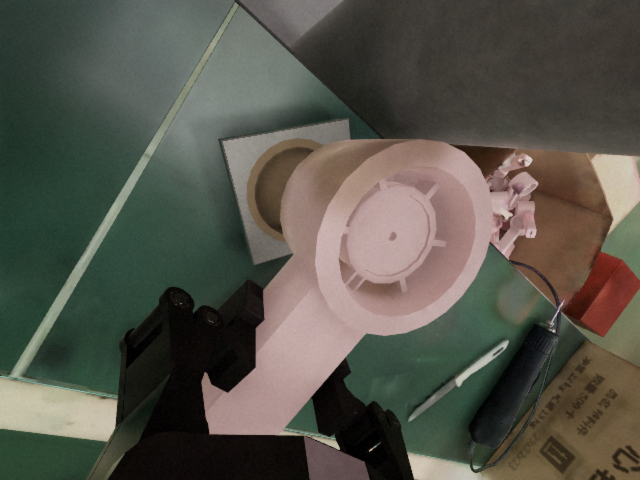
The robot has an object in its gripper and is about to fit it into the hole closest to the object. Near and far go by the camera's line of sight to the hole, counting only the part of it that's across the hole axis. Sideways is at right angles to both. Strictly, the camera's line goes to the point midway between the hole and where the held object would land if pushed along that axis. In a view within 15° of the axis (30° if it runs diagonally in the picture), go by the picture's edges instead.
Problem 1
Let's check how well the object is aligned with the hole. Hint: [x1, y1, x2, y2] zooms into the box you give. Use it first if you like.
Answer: [150, 20, 490, 360]
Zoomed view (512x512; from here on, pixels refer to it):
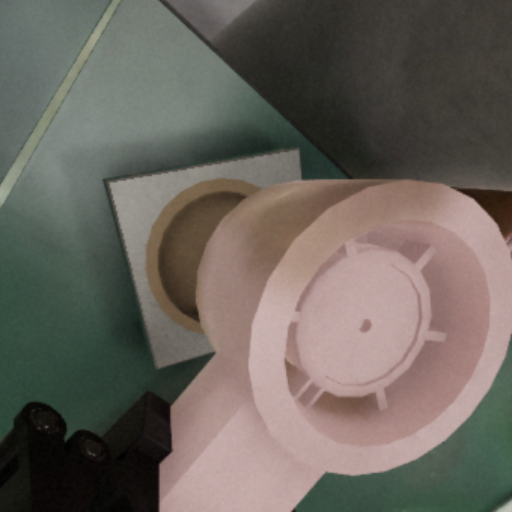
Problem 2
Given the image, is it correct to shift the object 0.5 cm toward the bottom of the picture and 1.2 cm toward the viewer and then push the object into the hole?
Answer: No. That move goes the wrong way. Swing the object's tail end 3° away from the viewer, pivoting on its leading end. Move the object 0.5 cm toward the bottom of the picture and 1.2 cm away from the viewer. Then guide it straight in.
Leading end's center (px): (296, 288)
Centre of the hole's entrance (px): (225, 261)
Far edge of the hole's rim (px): (276, 291)
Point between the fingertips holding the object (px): (200, 469)
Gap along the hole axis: 9.3 cm
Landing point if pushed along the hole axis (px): (209, 240)
